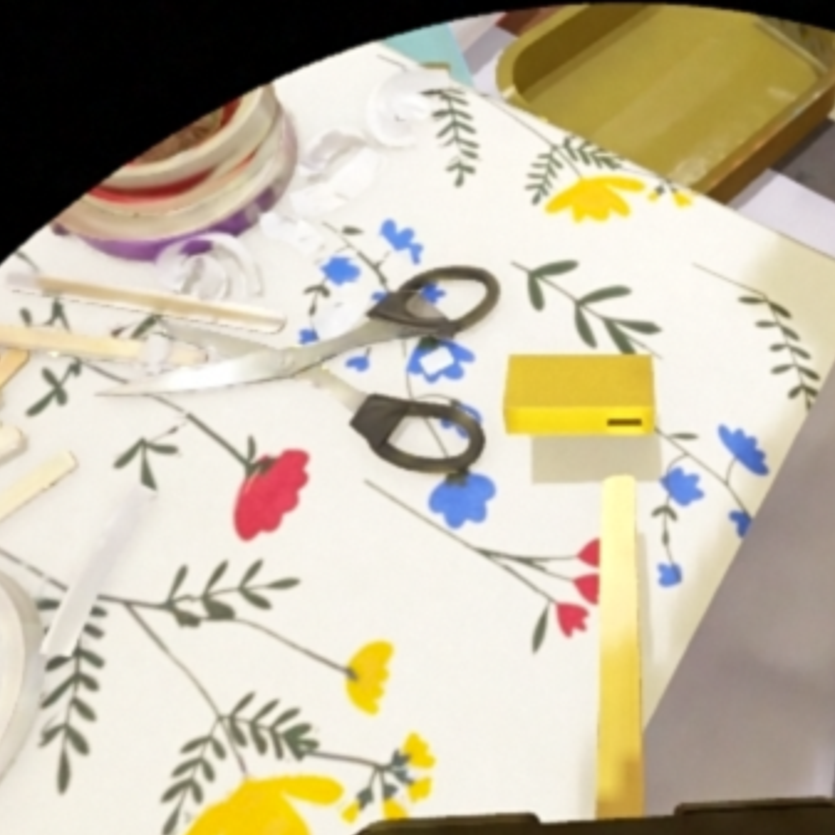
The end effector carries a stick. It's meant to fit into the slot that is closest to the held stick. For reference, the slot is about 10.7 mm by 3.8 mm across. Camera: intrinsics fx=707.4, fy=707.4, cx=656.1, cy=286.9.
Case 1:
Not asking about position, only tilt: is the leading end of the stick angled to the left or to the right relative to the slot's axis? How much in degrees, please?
0.5° right
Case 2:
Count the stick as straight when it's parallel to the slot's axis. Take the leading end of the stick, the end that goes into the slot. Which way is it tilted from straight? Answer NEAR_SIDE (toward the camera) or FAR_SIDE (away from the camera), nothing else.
FAR_SIDE
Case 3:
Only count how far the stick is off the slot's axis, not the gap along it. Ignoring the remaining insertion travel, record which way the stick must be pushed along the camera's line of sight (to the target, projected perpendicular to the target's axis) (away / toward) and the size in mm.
Toward, 2.7 mm
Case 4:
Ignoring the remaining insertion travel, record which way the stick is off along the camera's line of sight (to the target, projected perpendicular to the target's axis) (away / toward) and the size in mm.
Away, 2.7 mm
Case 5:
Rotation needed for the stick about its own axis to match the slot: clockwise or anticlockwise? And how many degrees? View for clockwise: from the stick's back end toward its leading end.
Hard to tell from this view: probably between 17.0° clockwise and 14.0° anticlockwise. A closer look or another angle would help.
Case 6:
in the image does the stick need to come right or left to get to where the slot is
right
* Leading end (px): (619,478)
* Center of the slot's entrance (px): (625,422)
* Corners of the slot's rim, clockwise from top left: (607,418), (642,418), (642,426), (607,426)
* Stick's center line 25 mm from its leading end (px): (619,554)
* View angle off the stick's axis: 49.3°
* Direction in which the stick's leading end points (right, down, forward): [-0.05, -0.56, 0.83]
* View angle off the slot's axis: 52.6°
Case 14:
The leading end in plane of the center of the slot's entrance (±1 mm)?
No
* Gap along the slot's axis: 17.8 mm
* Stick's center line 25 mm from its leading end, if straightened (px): (620,561)
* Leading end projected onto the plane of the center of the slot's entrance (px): (618,428)
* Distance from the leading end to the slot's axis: 3.4 mm
